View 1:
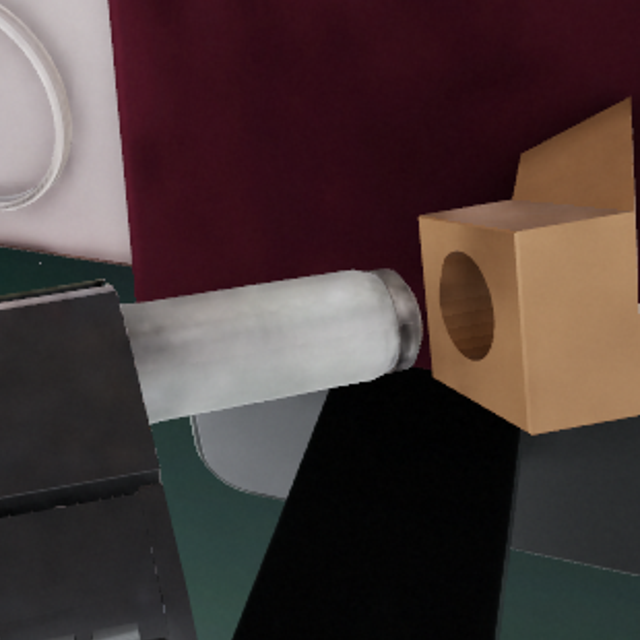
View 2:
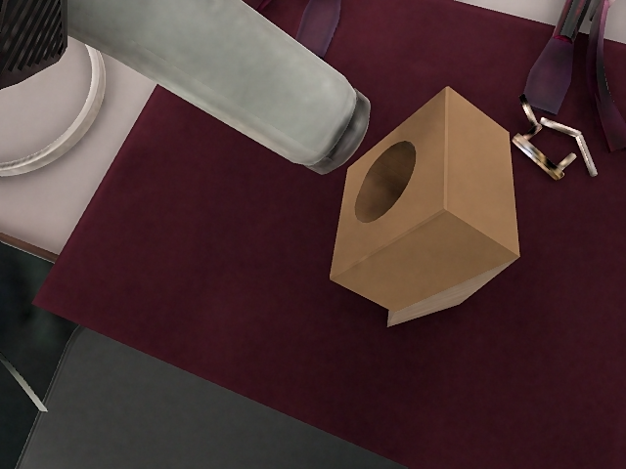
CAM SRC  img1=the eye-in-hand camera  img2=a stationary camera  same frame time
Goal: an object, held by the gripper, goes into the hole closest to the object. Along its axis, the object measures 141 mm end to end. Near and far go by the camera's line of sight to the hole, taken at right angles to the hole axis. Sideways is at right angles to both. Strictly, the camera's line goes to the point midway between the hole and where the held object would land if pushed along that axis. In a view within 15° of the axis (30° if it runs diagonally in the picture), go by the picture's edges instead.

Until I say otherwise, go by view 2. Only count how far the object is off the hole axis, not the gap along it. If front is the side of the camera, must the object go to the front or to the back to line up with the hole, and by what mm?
To the back, 2.2 mm.

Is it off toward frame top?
Yes

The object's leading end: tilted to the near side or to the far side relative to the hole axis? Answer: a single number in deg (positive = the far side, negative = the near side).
0

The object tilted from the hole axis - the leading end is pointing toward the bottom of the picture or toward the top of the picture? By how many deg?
0°

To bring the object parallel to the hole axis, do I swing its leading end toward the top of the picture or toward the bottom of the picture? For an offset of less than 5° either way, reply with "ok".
ok
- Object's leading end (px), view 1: (406, 316)
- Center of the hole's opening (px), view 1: (464, 305)
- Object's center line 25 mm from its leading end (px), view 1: (298, 335)
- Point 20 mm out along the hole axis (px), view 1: (381, 320)
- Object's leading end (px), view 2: (349, 140)
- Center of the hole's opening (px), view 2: (383, 181)
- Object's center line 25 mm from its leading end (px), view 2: (269, 88)
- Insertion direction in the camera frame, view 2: [0.82, 0.44, 0.38]
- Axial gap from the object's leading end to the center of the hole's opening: 16.1 mm
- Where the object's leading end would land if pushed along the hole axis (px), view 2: (395, 170)
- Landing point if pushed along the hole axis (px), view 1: (474, 304)
